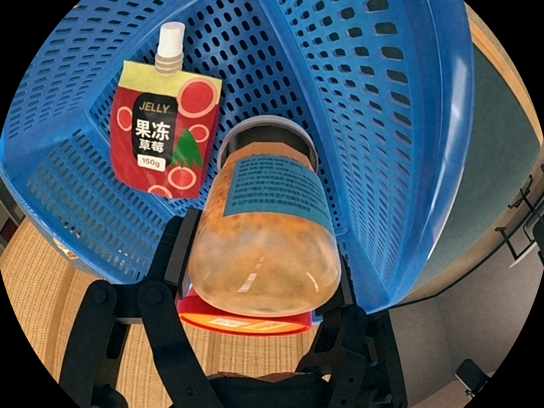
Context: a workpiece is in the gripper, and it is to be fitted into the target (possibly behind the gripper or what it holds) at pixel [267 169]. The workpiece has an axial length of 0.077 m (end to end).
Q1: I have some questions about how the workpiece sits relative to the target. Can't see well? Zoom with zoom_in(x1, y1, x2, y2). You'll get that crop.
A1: zoom_in(150, 50, 450, 350)
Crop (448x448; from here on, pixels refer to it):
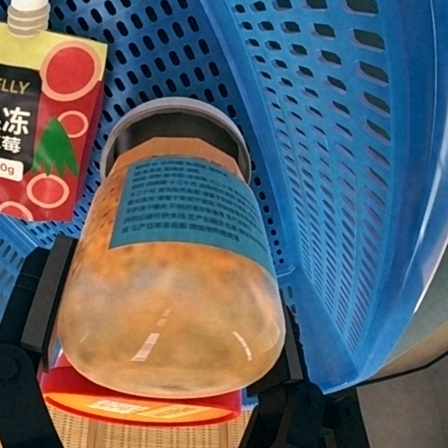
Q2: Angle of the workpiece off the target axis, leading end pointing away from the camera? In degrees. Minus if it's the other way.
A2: -1
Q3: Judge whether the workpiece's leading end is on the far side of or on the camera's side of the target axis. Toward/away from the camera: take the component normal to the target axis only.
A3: Far side
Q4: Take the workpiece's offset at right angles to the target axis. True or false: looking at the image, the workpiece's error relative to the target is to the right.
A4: True
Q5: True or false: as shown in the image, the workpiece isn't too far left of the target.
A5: True
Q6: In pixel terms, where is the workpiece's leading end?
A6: (175, 200)
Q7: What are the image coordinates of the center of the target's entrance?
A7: (174, 178)
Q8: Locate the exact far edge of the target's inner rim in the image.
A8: (172, 228)
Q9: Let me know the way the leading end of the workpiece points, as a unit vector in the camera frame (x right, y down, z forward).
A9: [0.01, -0.72, 0.69]
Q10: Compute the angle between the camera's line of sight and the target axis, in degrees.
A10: 35°
